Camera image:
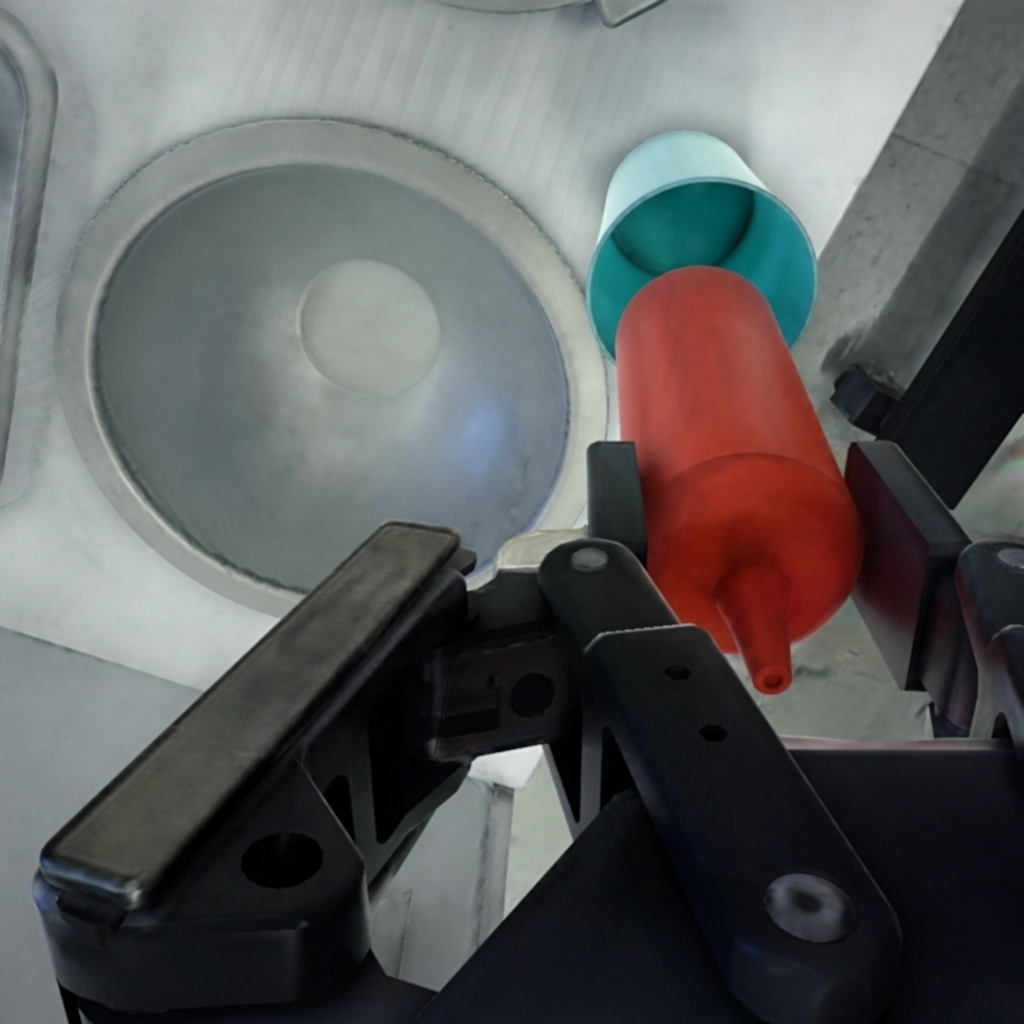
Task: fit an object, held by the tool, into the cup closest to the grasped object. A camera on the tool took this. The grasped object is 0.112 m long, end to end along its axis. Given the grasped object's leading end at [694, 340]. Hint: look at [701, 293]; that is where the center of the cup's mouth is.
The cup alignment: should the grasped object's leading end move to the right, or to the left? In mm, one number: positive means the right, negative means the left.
3.4
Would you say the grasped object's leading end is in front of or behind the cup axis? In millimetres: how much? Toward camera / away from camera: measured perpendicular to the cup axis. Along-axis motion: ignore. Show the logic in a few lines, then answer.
Leading end at [694, 340], cup at [701, 293]
Gap along the axis ≈ 1.7 mm
Pushed straight in, it lands at [694, 337]
Its miss has a component of 40.8 px away from the viewer
Scale that way ≈ 4.37 px/mm
Offset = 40.8 / 4.37 = 9.3 mm
Final answer: 9.3 mm behind
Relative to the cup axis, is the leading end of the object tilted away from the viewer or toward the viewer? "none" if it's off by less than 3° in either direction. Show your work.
Leading end at [694, 340]
50 mm back along its center line: [719, 449]
If it were straight, that would be at [718, 449]
The difference has a component of 0.5 px away from the viewer
At about 4.98 px/mm, that's 0.5 / 4.98 = 0.1 mm
Its tail end leans asin(0.1 / 50) = 0° that way
Final answer: none
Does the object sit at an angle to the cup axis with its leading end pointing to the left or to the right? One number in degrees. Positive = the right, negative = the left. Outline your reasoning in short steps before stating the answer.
Leading end at [694, 340]
50 mm back along its center line: [719, 449]
If it were straight, that would be at [718, 449]
The difference has a component of 1.6 px to the right
At about 5.8 px/mm, that's 1.6 / 5.8 = 0.3 mm
Its tail end leans asin(0.3 / 50) = 0° that way
Final answer: 0
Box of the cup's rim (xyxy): [590, 182, 813, 394]
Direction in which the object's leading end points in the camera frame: [0.06, -0.52, 0.85]
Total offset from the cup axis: 9.9 mm
